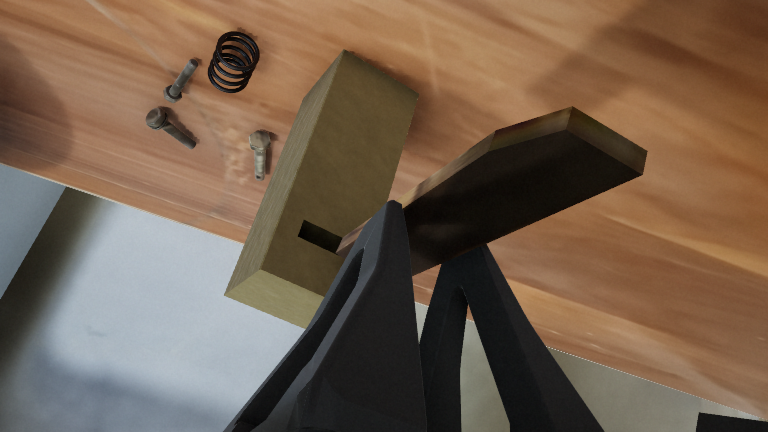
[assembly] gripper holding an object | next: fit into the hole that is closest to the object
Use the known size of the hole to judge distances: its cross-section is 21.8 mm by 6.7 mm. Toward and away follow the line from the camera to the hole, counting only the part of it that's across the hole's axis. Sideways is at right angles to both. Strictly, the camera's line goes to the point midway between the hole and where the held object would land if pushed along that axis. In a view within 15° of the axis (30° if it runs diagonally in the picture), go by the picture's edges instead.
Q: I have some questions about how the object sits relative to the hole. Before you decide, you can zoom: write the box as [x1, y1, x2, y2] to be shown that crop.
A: [230, 100, 530, 400]
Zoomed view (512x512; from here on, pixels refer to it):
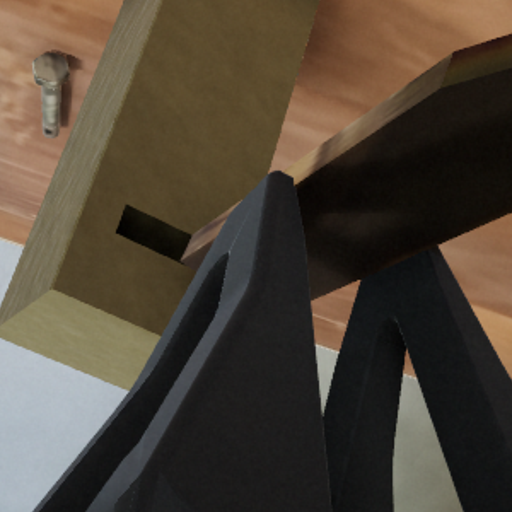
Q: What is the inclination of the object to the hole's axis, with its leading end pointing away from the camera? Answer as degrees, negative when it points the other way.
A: 0
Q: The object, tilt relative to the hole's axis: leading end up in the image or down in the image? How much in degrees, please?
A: down, 1°
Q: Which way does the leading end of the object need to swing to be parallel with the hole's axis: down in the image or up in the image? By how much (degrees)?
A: up, 1°
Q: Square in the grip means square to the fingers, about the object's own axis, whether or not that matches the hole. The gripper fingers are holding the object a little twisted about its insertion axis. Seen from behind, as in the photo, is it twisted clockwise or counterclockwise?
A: Clockwise
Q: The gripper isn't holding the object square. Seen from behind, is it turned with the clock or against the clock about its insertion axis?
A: It's turned with the clock.
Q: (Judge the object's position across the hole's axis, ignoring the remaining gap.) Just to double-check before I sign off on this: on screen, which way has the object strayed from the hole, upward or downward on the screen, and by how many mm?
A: Downward, 12.0 mm
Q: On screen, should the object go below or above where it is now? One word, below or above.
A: above
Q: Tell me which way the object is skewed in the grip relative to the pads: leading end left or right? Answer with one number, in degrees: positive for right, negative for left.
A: 0
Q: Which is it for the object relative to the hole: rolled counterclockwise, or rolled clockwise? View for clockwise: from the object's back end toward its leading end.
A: clockwise
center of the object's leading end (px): (231, 277)
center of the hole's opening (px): (169, 241)
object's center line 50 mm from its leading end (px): (383, 193)
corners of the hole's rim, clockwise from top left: (126, 203), (220, 248), (211, 277), (115, 233)
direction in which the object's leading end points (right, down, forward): [-0.47, 0.31, 0.83]
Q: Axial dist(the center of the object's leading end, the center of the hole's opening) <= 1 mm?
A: no
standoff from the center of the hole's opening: 17.7 mm
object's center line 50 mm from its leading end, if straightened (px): (386, 197)
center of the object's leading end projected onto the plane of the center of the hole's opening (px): (191, 298)
